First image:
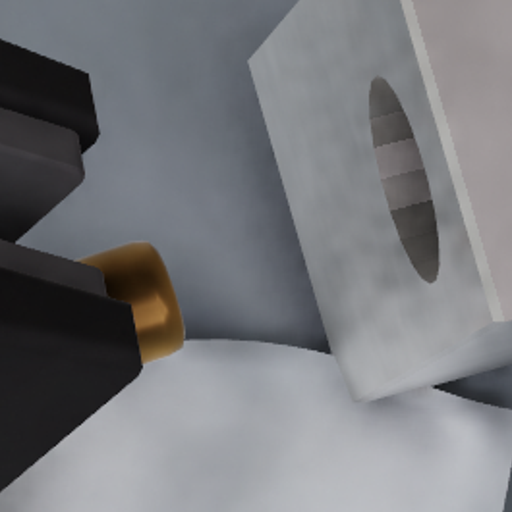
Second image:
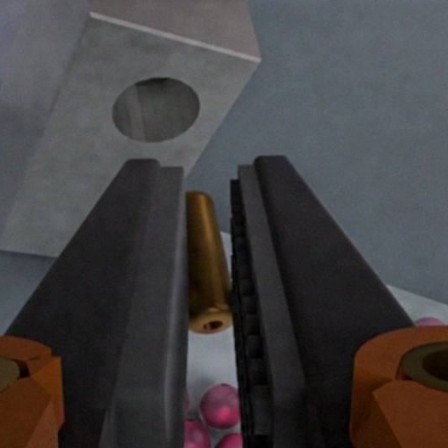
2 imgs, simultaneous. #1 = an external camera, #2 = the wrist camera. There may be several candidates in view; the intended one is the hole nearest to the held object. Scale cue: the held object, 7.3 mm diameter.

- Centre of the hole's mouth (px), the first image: [403, 180]
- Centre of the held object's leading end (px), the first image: [170, 292]
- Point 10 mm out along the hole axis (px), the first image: [247, 221]
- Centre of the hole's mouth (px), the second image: [156, 111]
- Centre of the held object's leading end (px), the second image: [188, 202]
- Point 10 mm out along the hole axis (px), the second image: [165, 164]
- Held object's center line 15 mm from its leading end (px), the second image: [207, 295]
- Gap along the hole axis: 16 mm
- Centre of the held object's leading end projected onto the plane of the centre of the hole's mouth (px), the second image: [172, 118]
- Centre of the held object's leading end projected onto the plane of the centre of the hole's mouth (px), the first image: [414, 226]
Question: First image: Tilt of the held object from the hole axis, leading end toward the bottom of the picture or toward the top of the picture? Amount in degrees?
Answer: Up, 3°
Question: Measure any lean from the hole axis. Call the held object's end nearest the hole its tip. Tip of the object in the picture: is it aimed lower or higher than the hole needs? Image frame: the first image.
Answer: higher
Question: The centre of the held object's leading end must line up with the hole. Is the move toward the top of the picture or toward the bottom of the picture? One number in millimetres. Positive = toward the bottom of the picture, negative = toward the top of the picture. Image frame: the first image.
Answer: -3
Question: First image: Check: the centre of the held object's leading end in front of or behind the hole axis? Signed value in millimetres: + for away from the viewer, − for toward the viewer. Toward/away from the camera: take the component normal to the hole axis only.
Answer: 0
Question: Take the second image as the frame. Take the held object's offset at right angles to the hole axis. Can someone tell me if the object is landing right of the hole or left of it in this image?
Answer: It's landing right of it.
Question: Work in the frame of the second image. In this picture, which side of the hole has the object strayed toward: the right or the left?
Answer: It has strayed toward the right.
